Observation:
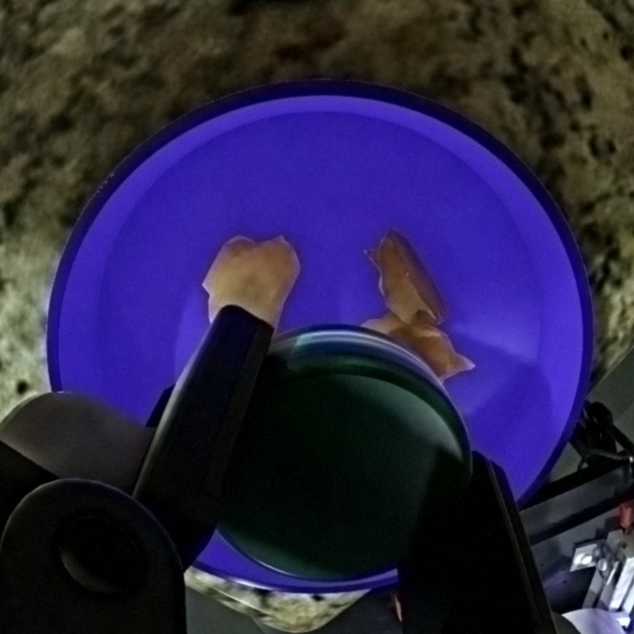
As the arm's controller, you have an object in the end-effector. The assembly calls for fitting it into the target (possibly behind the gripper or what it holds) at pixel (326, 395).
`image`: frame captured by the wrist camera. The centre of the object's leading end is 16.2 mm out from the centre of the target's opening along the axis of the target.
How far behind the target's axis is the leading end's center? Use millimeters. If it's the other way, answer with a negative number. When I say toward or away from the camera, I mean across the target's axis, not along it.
0.1
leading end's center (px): (331, 440)
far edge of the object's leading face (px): (342, 530)
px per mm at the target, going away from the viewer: 4.7
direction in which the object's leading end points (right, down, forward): [-0.13, -0.40, 0.91]
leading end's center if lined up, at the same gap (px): (331, 439)
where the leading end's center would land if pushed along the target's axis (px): (326, 396)
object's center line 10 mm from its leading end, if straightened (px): (335, 476)
